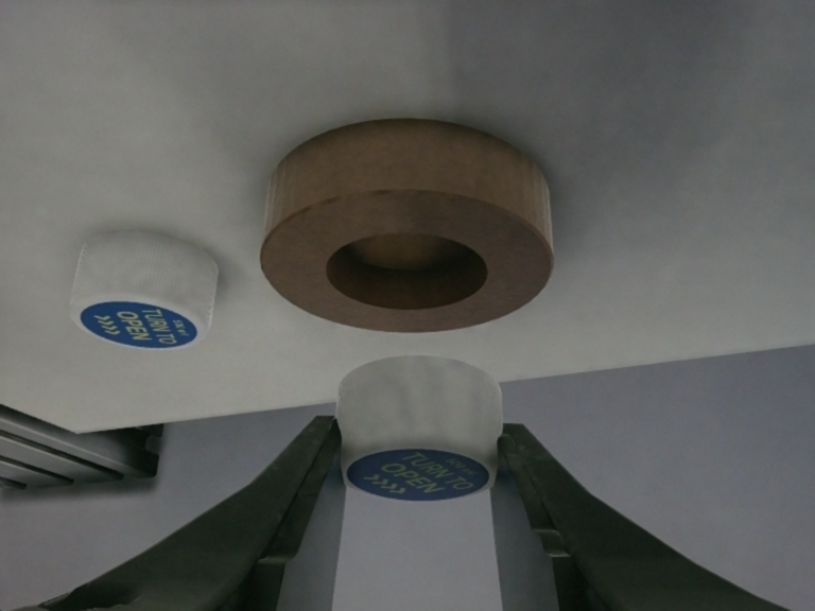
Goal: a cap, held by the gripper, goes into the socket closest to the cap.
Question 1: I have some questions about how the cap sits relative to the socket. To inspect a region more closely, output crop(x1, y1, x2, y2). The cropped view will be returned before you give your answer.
crop(200, 100, 600, 500)
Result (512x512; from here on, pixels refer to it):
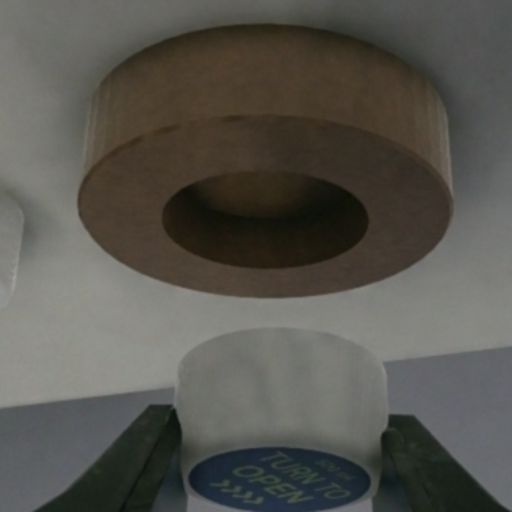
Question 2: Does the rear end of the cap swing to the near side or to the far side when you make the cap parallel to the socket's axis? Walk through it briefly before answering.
If it were straight, the cap would be seen about 70° from end-on
It's seen about 63° from end-on
Its rear end leans 70 - 63 = 7° to the near side, so its leading end points to the far side
=> far side
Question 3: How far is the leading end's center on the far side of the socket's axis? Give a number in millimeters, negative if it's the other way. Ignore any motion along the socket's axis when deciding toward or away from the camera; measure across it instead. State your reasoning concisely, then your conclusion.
Leading end at (281,377), socket at (265,224)
Gap along the axis ≈ 22.8 mm
Pushed straight in, it lands at (282,237)
Its miss has a component of 13.3 px to the far side
Scale that way ≈ 3.06 px/mm
Offset = 13.3 / 3.06 = 4.3 mm
=> +4.3
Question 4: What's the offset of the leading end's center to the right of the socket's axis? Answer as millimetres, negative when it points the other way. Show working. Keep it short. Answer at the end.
Leading end at (281,377), socket at (265,224)
Gap along the axis ≈ 22.8 mm
Pushed straight in, it lands at (282,237)
Its miss has a component of 18.0 px right
Scale that way ≈ 6.55 px/mm
Offset = 18.0 / 6.55 = 2.7 mm
=> +2.7
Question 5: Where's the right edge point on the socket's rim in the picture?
(368,225)
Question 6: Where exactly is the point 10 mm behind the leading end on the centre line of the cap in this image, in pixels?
(280,442)
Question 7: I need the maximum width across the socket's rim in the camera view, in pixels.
207 px
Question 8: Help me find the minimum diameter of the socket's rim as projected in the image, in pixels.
98 px
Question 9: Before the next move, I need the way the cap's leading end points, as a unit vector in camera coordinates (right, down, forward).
[0.02, -0.84, 0.55]
